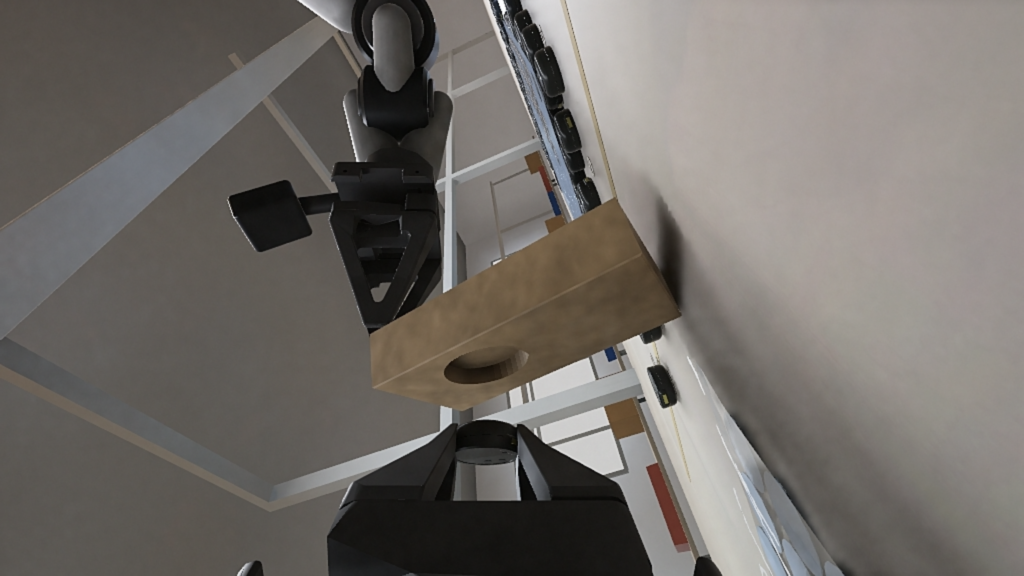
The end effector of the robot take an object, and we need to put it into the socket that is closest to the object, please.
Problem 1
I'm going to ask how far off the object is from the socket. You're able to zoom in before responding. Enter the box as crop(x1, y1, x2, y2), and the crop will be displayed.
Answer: crop(400, 330, 570, 500)
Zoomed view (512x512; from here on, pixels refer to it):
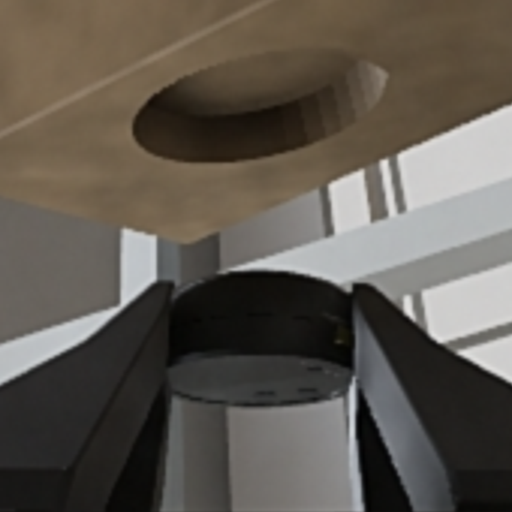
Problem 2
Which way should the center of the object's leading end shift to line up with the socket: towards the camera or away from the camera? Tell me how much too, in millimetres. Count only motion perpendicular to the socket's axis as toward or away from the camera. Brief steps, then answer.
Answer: Leading end at (259, 289), socket at (262, 109)
Gap along the axis ≈ 18.1 mm
Pushed straight in, it lands at (237, 169)
Its miss has a component of 54.0 px away from the camera
Scale that way ≈ 2.68 px/mm
Offset = 54.0 / 2.68 = 20.1 mm
Answer: 20.1 mm towards
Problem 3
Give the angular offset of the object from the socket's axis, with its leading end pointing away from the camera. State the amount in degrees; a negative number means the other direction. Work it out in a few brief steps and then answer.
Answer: If it were straight, the object would be seen about 74° from end-on
It's seen about 73° from end-on
Its tail end leans 74 - 73 = 1° towards the camera, so its leading end points away from the camera
Answer: 1
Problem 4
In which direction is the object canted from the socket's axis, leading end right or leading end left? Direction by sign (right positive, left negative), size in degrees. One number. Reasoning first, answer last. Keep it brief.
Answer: Leading end at (259, 289)
10 mm back along its center line: (258, 363)
If it were straight, that would be at (272, 361)
The difference has a component of 14.2 px left
At about 7.34 px/mm, that's 14.2 / 7.34 = 1.9 mm
Its tail end leans asin(1.9 / 10) = 11° that way, so its leading end points right
Answer: 11
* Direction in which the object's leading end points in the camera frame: [-0.02, -0.82, 0.57]
